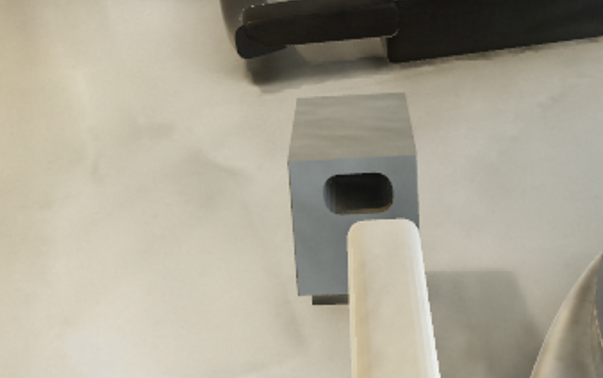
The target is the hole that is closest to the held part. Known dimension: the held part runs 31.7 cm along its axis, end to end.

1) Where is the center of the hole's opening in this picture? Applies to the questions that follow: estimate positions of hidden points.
[358, 193]

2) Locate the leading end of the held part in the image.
[382, 230]

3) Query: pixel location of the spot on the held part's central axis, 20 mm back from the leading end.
[387, 282]

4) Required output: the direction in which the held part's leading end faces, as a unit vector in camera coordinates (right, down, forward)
[-0.01, -0.50, 0.86]

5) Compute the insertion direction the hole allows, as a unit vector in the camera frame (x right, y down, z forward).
[0.01, -0.36, 0.93]

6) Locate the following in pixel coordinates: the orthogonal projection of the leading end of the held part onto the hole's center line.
[359, 232]

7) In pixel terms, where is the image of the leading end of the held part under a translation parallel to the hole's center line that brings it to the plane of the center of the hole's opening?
[379, 192]

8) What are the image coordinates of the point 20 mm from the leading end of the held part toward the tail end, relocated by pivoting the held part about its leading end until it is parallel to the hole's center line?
[385, 268]

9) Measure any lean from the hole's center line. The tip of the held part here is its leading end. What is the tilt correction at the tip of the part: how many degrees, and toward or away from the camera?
9° away from the camera

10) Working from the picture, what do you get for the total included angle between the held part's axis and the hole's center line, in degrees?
9
